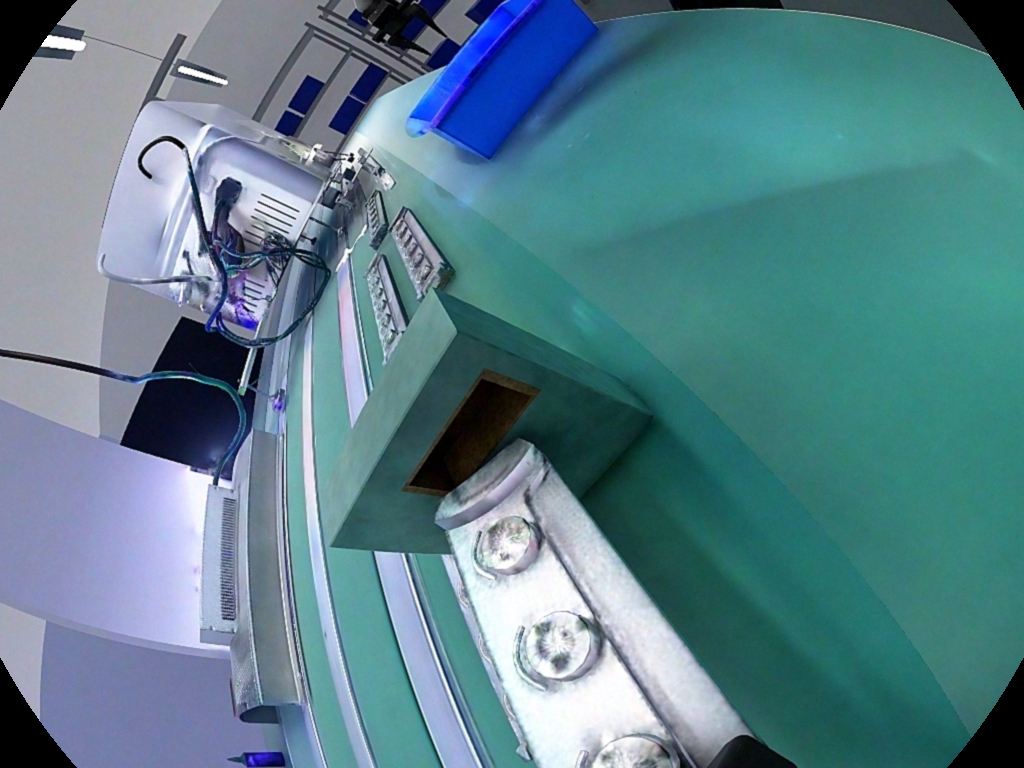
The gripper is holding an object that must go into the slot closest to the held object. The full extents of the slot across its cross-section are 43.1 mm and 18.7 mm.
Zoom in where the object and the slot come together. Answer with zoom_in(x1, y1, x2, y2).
zoom_in(240, 208, 800, 768)
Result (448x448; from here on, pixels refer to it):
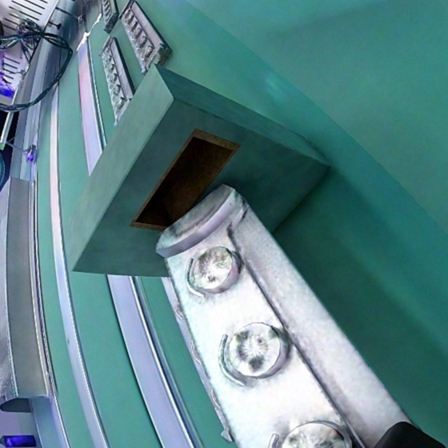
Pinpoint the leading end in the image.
[198, 219]
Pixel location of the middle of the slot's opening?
[182, 188]
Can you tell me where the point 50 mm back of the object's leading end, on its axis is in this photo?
[252, 320]
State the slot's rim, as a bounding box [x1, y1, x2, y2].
[134, 136, 233, 227]
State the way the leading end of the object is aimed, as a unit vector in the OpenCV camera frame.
[-0.35, -0.41, 0.84]
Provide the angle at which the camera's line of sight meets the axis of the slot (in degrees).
49 degrees
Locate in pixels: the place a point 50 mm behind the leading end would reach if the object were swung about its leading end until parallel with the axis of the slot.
[255, 331]
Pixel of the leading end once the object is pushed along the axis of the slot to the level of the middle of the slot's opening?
[193, 208]
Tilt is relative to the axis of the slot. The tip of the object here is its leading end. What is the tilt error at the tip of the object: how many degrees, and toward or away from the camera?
13° away from the camera
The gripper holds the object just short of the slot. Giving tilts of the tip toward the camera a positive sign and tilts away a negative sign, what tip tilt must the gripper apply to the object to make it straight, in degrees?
+13°
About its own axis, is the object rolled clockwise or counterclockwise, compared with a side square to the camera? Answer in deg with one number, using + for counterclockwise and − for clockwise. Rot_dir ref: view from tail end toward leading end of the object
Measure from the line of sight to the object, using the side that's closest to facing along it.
17
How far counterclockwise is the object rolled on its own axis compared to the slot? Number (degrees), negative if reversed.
-23
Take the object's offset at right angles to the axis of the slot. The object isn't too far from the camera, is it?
Yes, it is.
